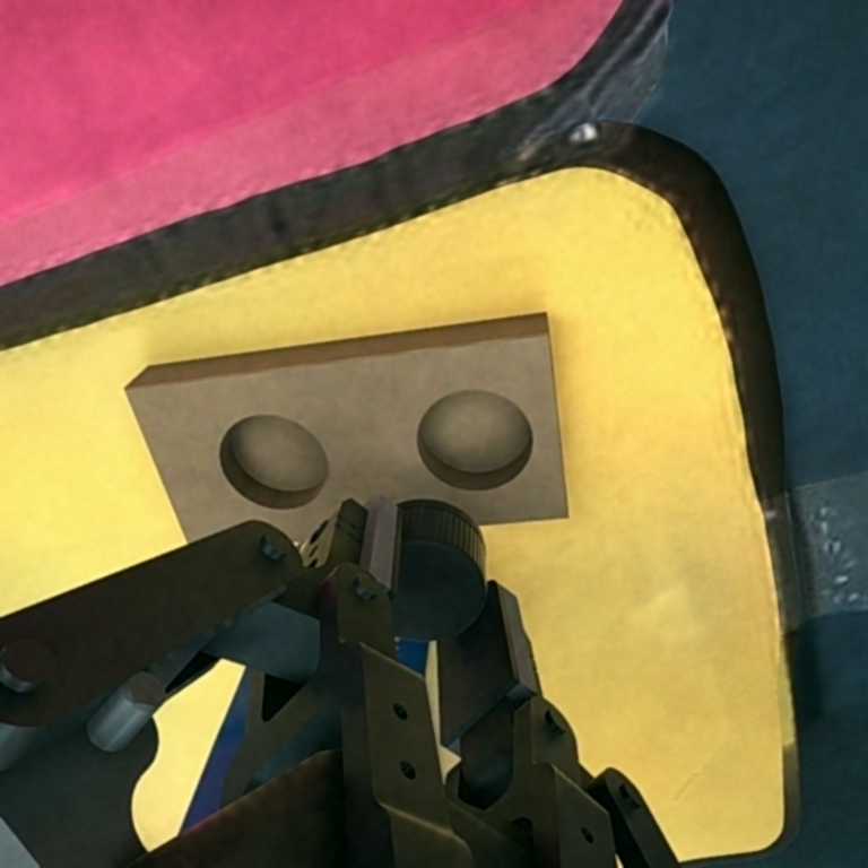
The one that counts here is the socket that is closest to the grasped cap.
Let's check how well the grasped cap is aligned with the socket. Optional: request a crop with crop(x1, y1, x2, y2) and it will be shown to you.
crop(270, 340, 600, 670)
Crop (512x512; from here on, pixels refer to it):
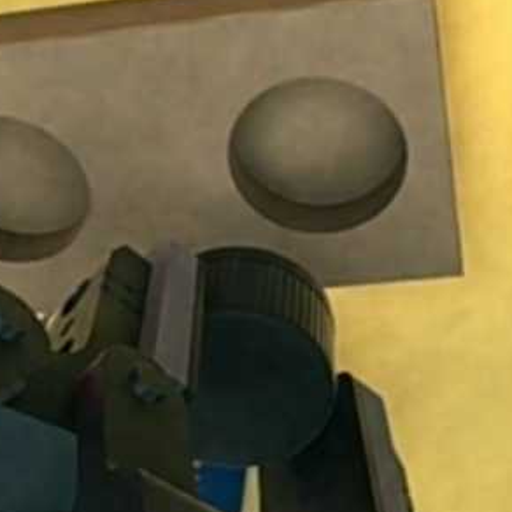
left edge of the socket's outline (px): (227, 146)
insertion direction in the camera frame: [0.09, -0.48, 0.87]
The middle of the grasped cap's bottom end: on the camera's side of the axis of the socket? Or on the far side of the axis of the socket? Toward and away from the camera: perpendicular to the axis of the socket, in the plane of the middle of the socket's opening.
far side
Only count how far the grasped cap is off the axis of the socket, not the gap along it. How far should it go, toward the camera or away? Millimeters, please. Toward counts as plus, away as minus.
+13.9 mm
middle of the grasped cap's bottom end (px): (241, 325)
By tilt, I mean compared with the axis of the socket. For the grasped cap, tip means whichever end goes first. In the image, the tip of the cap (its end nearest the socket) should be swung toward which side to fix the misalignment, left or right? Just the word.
right
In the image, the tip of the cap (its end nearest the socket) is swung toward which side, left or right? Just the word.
left
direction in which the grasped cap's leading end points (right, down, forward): [0.05, -0.44, 0.90]
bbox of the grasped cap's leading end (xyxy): [147, 245, 334, 400]
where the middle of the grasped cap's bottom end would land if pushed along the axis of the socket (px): (258, 216)
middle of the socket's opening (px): (316, 158)
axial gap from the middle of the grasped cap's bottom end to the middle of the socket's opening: 32.6 mm
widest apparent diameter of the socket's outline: 180 px
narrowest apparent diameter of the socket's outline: 156 px
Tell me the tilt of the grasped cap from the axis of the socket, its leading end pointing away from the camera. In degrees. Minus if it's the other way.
3
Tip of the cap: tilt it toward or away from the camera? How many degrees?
Toward, 3°
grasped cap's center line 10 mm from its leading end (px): (237, 363)
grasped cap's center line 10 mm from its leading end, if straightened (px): (234, 366)
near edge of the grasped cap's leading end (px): (249, 245)
